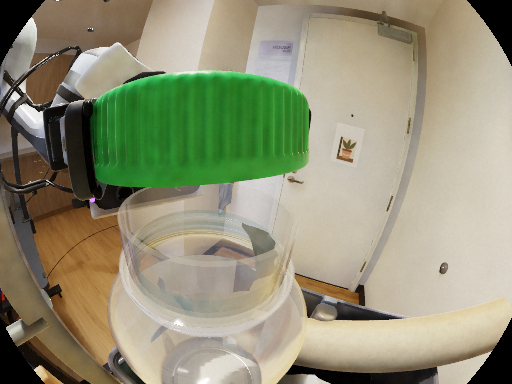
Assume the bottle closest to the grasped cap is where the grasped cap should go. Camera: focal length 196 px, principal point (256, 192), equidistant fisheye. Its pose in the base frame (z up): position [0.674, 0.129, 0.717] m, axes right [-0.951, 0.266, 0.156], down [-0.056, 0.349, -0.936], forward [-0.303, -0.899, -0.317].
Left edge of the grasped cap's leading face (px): (108, 166)
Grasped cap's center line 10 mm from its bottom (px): (200, 123)
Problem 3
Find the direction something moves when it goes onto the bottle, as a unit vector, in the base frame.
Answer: [0.00, 0.00, -1.00]
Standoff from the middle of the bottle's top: 1.2 cm
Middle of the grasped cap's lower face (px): (201, 158)
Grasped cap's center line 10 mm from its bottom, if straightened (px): (204, 123)
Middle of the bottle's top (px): (208, 205)
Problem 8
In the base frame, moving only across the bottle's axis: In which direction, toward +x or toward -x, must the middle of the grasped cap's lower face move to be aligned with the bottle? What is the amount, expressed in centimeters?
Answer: -x, 0.3 cm
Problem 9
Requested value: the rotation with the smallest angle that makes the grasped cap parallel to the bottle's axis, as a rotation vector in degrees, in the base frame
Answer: [-3, -8, 0]
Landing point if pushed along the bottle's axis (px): (198, 196)
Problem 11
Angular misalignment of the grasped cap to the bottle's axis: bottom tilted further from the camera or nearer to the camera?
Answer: Nearer
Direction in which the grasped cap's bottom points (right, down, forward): [-0.01, 0.95, 0.30]
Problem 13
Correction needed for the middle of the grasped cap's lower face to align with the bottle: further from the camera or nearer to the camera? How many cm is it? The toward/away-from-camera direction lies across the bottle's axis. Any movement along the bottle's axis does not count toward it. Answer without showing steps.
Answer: Nearer, 0.6 cm
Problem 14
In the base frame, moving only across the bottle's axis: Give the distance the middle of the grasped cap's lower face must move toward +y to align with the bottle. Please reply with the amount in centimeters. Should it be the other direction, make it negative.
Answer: 0.6
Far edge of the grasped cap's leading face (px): (204, 149)
